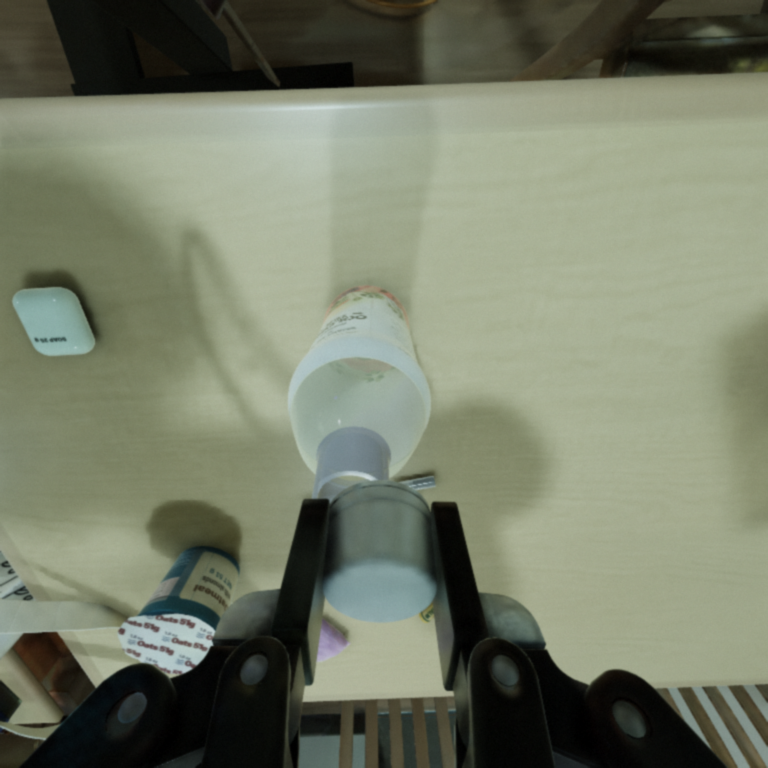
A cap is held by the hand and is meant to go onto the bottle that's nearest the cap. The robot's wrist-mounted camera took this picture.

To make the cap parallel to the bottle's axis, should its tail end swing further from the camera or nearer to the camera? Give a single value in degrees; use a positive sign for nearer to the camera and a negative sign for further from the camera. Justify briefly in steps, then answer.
If it were straight, the cap would be seen about 45° from end-on
It's seen about 52° from end-on
Its tail end leans 52 - 45 = 7° further from the camera, so its leading end points nearer to the camera
Final answer: 7

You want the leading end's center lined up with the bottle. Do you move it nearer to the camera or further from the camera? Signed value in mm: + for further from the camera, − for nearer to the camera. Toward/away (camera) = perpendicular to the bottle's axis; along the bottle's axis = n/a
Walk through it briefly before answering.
Leading end at [378, 515], bottle at [351, 502]
Gap along the axis ≈ 3.6 mm
Pushed straight on, it lands at [378, 506]
Its miss has a component of 3.0 px further from the camera
Scale that way ≈ 2.41 px/mm
Offset = 3.0 / 2.41 = 1.2 mm
Final answer: -1.2

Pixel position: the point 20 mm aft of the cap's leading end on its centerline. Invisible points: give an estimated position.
[377, 579]

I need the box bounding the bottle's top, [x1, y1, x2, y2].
[311, 471, 390, 531]

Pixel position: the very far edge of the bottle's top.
[350, 531]

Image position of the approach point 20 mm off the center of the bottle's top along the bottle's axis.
[346, 557]

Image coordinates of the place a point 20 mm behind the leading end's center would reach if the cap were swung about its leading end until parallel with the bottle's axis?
[379, 574]

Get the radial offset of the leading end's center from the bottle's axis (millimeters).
8.7 mm
